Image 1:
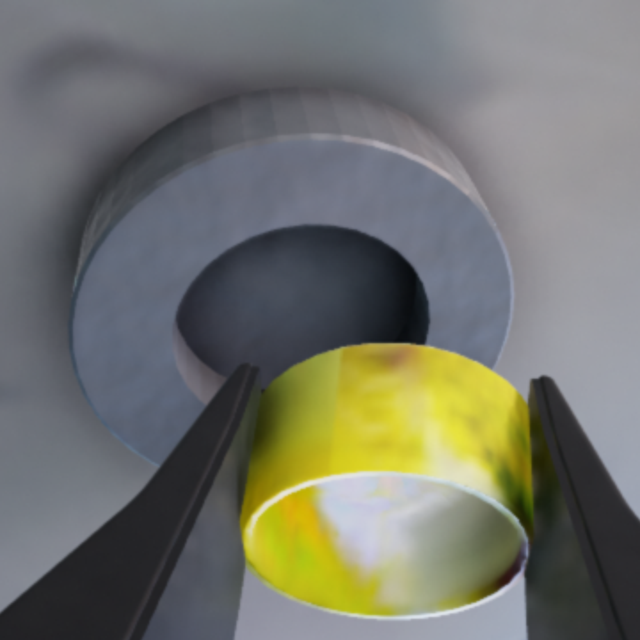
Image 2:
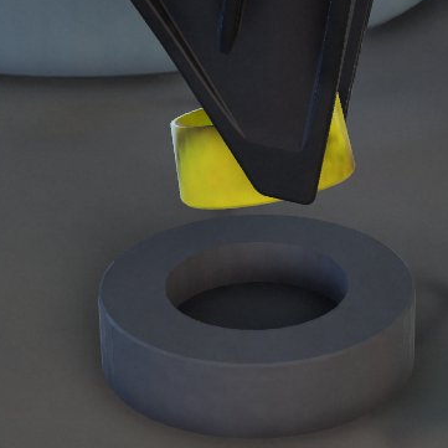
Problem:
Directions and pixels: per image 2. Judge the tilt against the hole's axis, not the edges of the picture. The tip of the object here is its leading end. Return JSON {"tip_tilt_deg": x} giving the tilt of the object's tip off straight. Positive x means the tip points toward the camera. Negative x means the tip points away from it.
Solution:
{"tip_tilt_deg": 15}

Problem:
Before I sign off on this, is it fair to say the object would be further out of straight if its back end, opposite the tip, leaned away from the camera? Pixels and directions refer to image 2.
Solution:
Yes

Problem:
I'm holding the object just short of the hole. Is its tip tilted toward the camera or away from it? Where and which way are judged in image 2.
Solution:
Toward the camera.

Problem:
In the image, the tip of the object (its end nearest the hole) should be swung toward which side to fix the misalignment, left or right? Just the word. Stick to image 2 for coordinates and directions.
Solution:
left

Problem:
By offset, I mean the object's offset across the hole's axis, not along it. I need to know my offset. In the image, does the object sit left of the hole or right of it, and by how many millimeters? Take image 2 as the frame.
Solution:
Right of it, 3.2 mm

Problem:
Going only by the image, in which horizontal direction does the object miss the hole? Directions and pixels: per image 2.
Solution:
Rightward

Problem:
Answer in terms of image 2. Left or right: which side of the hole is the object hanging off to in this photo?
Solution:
right

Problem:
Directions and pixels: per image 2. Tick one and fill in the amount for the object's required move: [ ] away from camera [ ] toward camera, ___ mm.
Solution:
Away from camera, 9.7 mm

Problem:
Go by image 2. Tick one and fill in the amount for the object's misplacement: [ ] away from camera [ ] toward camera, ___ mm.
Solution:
Toward camera, 9.7 mm
